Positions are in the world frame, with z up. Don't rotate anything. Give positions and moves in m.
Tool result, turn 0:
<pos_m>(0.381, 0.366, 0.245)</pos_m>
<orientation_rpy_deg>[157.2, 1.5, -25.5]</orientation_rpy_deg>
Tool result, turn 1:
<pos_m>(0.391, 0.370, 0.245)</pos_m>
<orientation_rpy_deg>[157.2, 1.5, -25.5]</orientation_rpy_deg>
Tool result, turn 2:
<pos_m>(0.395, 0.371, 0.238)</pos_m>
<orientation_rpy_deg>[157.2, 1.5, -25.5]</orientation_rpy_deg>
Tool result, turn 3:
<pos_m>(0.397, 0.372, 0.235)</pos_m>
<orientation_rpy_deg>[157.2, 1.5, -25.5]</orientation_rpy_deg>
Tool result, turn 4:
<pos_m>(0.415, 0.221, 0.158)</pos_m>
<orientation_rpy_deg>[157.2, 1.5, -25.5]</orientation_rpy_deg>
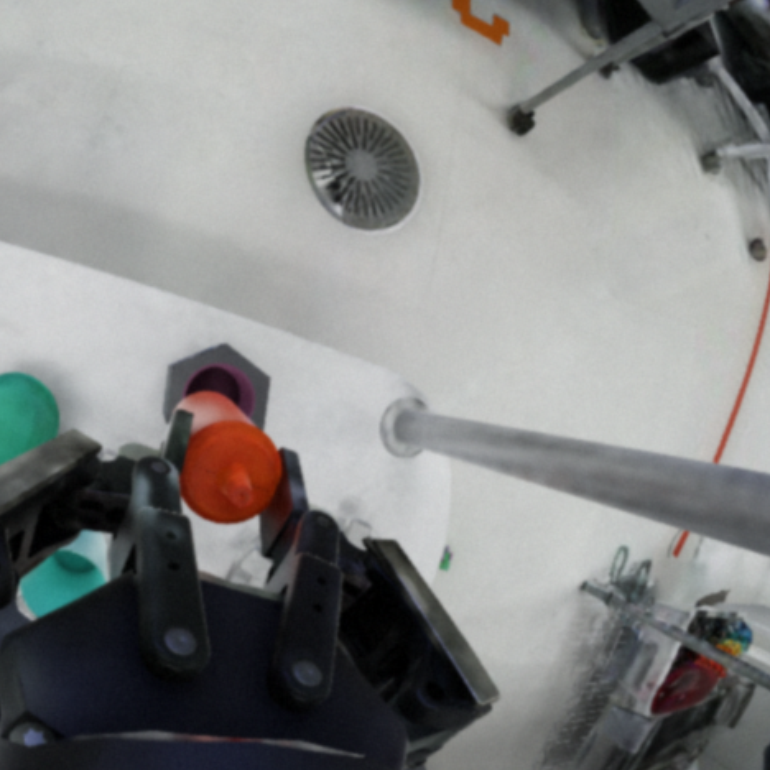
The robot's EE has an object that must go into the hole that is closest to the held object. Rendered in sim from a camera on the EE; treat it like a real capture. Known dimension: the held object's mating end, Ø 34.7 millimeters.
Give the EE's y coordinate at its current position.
0.221
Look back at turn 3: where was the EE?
(0.397, 0.372, 0.235)
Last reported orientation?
[157.2, 1.5, -25.5]
